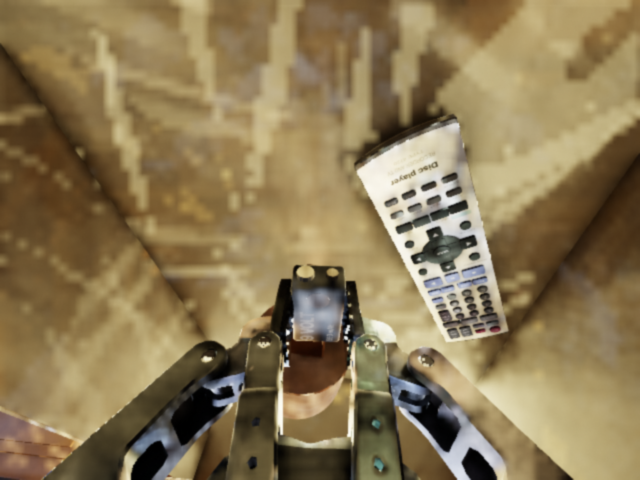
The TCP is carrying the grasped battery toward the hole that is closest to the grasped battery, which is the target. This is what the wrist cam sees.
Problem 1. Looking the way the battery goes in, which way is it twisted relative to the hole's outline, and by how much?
Counterclockwise, 5°
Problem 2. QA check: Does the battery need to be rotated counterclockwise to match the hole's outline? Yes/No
No
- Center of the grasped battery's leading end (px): (316, 329)
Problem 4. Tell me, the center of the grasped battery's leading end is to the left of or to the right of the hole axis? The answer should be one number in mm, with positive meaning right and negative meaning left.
7.3
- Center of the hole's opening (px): (302, 339)
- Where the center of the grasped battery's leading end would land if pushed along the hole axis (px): (315, 336)
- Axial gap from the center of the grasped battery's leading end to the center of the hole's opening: 8.5 mm
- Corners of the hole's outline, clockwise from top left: (282, 322), (326, 328), (323, 358), (276, 350)
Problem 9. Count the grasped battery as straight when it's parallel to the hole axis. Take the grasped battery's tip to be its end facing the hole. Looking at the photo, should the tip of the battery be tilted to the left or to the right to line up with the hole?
To the left.
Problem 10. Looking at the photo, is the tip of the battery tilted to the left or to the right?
To the right.
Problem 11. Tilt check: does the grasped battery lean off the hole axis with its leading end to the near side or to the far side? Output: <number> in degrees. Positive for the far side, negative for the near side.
-2
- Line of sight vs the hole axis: 28°
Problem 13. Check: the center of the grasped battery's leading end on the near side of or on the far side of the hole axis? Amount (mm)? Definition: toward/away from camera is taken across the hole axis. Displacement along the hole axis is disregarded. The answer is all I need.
Far side, 3.2 mm
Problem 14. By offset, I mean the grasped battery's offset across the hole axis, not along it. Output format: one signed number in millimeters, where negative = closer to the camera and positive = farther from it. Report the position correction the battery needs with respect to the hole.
-3.2
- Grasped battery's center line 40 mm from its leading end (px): (318, 283)
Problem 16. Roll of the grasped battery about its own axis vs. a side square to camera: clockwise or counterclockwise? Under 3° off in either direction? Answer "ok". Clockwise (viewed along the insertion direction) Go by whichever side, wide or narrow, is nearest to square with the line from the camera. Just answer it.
ok
